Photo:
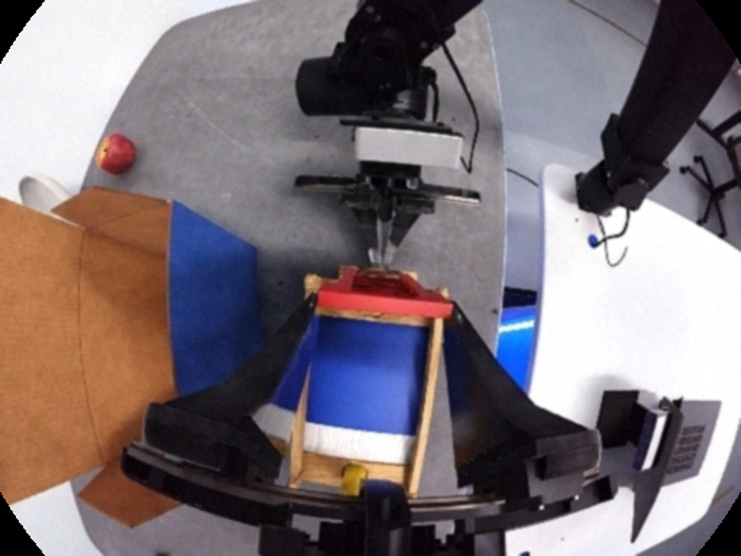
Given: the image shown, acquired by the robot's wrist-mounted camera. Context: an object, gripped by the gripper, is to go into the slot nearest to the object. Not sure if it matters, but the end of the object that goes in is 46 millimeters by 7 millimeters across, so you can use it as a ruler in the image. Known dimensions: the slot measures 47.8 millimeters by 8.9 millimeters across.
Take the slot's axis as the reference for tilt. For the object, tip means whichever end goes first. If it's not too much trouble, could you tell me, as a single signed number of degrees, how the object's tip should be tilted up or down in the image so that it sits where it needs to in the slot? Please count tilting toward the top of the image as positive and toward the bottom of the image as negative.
-16°
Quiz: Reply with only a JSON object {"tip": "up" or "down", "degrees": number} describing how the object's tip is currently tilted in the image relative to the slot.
{"tip": "up", "degrees": 16}
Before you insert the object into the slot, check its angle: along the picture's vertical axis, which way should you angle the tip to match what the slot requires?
Down
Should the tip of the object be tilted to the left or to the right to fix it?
The tip should be tilted to the right.
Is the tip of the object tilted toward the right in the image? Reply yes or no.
no
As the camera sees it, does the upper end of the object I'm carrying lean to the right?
Yes
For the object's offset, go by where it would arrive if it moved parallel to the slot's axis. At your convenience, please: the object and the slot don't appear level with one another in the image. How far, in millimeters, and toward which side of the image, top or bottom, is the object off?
Toward the top, 1.8 mm
